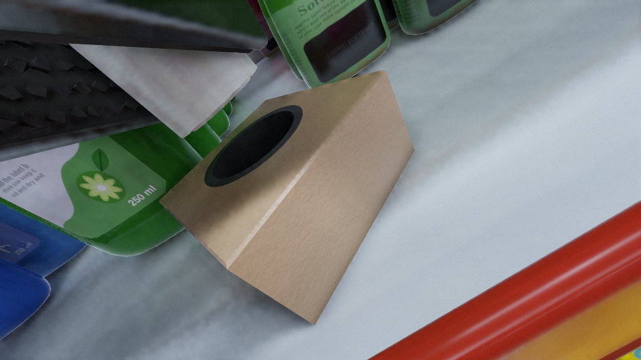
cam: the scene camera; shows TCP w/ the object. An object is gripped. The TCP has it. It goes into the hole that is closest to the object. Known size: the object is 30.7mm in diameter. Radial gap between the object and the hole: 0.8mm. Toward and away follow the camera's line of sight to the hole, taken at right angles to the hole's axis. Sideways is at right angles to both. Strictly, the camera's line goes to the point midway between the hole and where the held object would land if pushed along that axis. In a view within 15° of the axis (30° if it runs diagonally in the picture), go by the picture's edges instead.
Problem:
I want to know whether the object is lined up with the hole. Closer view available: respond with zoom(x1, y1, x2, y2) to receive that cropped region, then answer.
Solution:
zoom(120, 0, 340, 220)
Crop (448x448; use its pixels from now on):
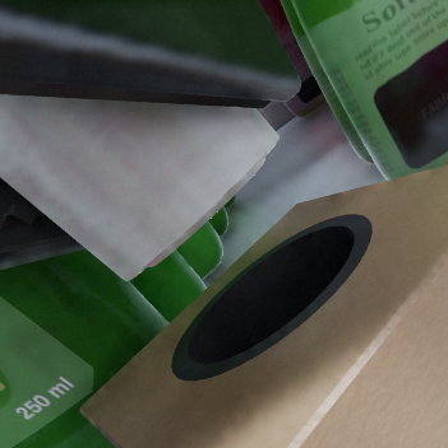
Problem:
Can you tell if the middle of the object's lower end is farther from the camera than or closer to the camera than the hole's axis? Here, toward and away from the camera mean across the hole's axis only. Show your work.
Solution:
Lower end at (208,212), hole at (269,289)
Gap along the axis ≈ 13.7 mm
Pushed straight in, it lands at (268,282)
Its miss has a component of 5.7 px farther from the camera
Scale that way ≈ 1.89 px/mm
Offset = 5.7 / 1.89 = 3.0 mm
=> farther
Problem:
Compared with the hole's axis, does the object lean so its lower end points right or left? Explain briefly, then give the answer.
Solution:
Lower end at (208,212)
10 mm back along its center line: (151,155)
If it were straight, that would be at (156,151)
The difference has a component of 6.7 px left
At about 7.3 px/mm, that's 6.7 / 7.3 = 0.9 mm
Its back end leans asin(0.9 / 10) = 5° that way, so its lower end points right
=> right
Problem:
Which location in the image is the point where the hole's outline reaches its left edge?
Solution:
(188,354)
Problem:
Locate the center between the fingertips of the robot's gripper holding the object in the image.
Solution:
(154,92)
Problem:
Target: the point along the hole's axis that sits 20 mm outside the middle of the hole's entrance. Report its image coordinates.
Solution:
(173,178)
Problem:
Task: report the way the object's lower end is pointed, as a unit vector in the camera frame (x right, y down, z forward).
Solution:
[0.59, 0.63, 0.50]
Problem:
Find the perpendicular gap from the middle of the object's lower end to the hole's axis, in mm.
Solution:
3.1 mm
